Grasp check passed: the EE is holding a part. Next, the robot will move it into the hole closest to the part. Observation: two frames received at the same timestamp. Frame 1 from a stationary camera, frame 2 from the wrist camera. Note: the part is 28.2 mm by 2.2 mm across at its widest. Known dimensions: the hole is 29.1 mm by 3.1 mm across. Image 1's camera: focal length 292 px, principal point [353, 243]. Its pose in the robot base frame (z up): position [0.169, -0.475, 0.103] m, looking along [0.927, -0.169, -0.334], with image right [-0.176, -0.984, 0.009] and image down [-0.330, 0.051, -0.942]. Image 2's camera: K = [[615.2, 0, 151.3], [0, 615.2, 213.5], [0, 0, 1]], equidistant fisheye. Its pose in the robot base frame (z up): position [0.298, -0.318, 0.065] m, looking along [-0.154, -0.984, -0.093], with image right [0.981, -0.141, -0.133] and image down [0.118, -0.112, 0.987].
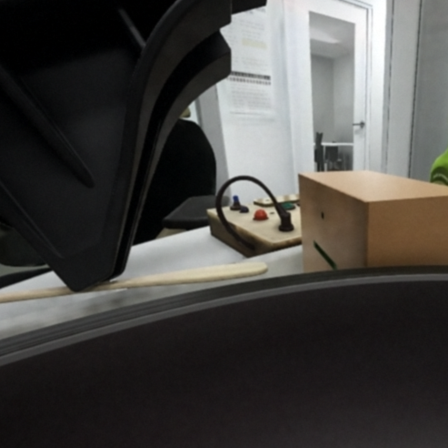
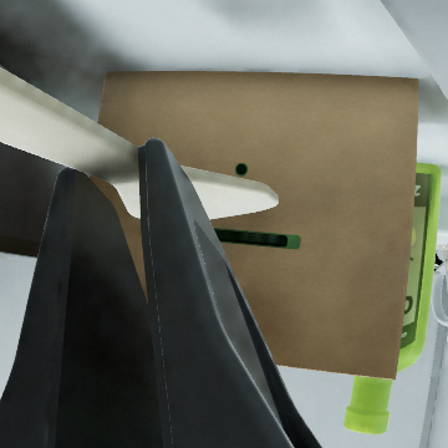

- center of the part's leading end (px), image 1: [266, 266]
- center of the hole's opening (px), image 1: [323, 254]
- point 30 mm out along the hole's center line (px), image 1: [256, 264]
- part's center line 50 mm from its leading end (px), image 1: [131, 282]
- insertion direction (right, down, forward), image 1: [0.92, -0.12, 0.37]
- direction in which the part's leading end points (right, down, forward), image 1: [0.93, -0.09, 0.37]
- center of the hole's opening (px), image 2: [234, 236]
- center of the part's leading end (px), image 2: [223, 212]
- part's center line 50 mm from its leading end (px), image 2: [146, 176]
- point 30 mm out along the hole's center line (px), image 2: [204, 223]
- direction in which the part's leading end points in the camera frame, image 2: [0.34, 0.11, 0.93]
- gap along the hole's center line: 25.7 mm
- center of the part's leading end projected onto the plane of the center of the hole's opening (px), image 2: [246, 225]
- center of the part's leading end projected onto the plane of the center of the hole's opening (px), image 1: [322, 258]
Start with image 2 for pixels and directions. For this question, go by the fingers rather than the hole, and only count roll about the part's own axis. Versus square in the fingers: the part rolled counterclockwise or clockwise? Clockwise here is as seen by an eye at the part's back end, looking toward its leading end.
clockwise
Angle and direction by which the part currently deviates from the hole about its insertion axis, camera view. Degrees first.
13° counterclockwise
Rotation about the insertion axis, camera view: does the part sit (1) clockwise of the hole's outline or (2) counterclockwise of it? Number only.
2
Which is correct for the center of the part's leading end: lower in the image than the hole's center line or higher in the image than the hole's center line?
higher
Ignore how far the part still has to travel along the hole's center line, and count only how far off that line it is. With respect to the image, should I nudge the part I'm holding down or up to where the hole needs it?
down
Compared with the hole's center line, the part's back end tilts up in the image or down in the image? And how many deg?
down, 2 degrees
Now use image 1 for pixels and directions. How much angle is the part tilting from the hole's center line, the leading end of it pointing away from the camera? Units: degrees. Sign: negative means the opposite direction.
0
